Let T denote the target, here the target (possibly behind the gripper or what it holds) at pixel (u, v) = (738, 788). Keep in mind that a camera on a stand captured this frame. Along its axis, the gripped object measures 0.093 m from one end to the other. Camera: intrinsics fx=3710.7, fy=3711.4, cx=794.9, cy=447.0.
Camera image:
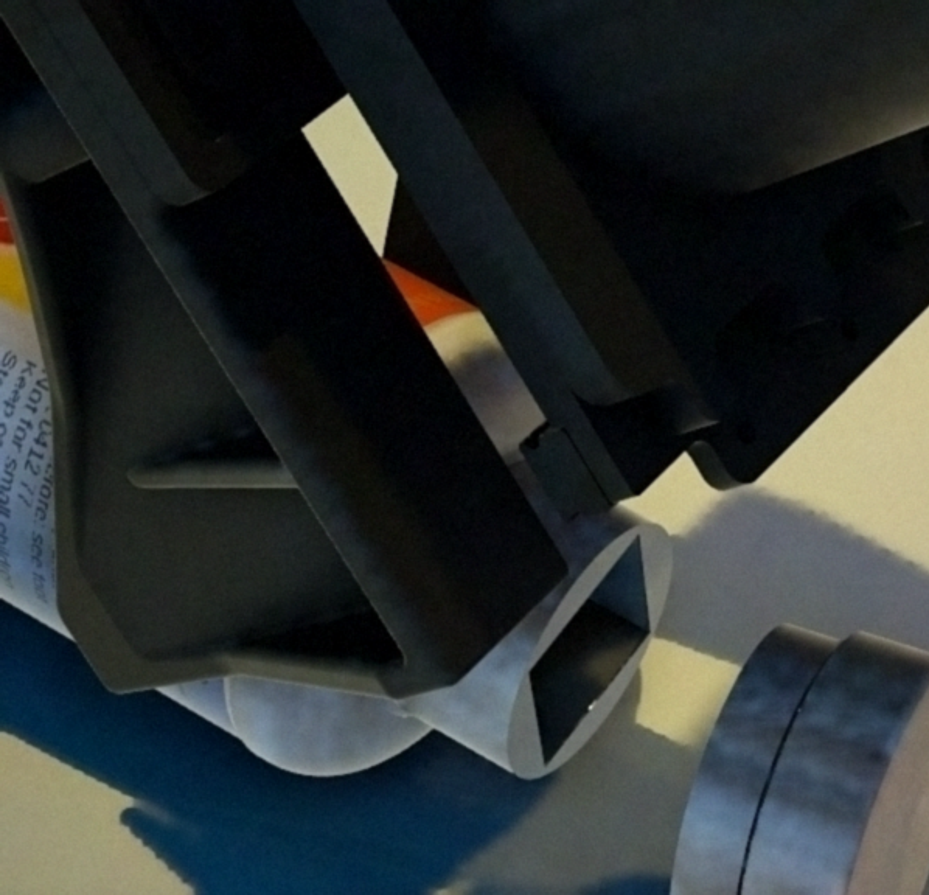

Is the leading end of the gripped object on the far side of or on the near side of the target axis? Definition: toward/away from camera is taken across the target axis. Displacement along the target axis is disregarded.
Far side
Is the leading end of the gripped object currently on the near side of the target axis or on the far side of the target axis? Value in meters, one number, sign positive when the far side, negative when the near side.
+0.013
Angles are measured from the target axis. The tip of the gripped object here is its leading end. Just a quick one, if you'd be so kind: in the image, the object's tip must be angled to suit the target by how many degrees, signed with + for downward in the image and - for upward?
-10.7°
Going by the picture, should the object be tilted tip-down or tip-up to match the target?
tip-up
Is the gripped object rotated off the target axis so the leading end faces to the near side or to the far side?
Near side
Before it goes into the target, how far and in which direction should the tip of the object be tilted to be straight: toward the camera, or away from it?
3.5° away from the camera
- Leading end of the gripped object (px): [591, 651]
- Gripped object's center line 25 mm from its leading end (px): [410, 550]
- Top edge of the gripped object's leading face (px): [659, 524]
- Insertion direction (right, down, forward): [0.92, 0.28, -0.26]
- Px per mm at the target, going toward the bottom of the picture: 9.5
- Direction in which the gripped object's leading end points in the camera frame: [0.84, 0.44, -0.33]
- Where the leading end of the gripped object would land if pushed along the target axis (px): [793, 716]
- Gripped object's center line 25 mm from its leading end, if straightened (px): [389, 586]
